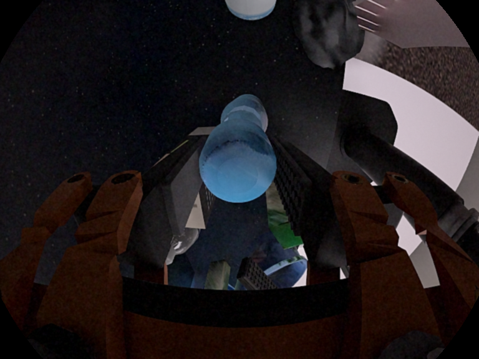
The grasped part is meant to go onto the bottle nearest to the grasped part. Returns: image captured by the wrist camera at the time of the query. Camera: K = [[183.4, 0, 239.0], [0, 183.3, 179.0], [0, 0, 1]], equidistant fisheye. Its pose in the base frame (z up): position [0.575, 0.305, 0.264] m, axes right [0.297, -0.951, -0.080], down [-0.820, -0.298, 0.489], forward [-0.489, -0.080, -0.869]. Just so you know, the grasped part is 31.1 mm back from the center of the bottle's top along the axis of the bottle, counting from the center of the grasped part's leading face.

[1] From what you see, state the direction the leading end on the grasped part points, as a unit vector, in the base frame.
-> [-0.01, 0.09, -1.00]
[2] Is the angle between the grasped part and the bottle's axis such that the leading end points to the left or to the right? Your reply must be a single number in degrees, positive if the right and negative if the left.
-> -5
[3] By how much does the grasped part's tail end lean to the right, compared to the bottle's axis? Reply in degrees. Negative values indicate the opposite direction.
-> 5
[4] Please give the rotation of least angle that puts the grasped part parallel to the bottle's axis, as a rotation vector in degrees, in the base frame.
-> [-5, -1, 0]
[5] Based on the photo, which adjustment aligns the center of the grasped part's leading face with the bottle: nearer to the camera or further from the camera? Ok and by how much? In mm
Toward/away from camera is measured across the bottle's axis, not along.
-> nearer, 3.7 mm
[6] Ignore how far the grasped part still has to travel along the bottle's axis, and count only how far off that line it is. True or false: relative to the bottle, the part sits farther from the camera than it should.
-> True
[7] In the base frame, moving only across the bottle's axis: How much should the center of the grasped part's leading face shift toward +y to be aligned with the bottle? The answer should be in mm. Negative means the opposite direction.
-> 1.3
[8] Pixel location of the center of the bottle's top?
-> (241, 131)
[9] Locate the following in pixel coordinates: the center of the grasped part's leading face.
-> (237, 150)
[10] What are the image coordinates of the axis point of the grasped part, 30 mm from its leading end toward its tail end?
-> (237, 173)
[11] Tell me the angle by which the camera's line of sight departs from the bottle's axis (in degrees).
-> 15 degrees
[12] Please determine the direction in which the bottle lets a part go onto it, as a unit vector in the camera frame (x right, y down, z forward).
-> [0.08, -0.49, 0.87]
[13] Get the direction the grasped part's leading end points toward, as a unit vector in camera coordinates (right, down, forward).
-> [0.00, -0.50, 0.86]
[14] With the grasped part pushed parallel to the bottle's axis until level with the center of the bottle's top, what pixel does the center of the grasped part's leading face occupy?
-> (241, 136)
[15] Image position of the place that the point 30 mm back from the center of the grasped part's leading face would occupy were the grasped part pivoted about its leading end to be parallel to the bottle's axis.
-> (232, 172)
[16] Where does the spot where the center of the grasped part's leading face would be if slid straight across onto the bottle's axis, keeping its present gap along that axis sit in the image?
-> (237, 144)
